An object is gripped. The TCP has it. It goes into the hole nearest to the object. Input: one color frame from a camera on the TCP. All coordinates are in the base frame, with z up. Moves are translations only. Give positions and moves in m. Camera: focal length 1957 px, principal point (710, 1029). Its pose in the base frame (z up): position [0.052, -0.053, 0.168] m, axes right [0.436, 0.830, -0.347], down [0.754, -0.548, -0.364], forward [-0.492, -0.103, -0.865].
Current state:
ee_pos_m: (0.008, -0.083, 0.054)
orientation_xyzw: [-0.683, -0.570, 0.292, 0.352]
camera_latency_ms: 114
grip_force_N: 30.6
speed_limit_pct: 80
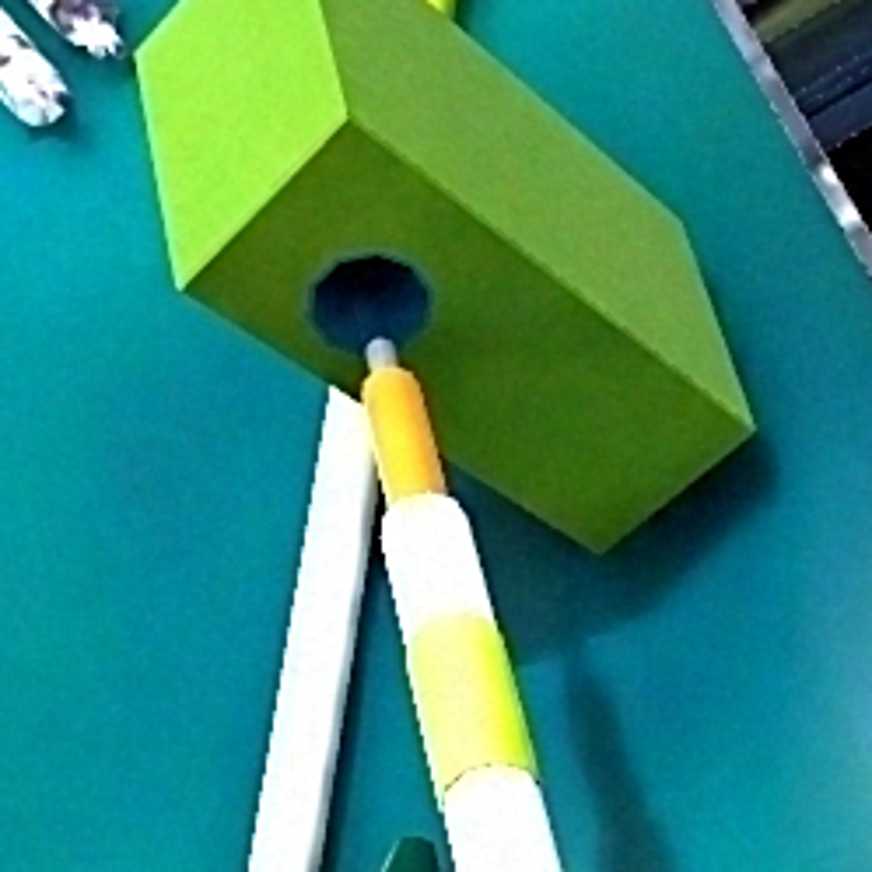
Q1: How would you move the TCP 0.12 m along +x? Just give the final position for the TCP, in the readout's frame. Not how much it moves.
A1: (0.128, -0.083, 0.054)
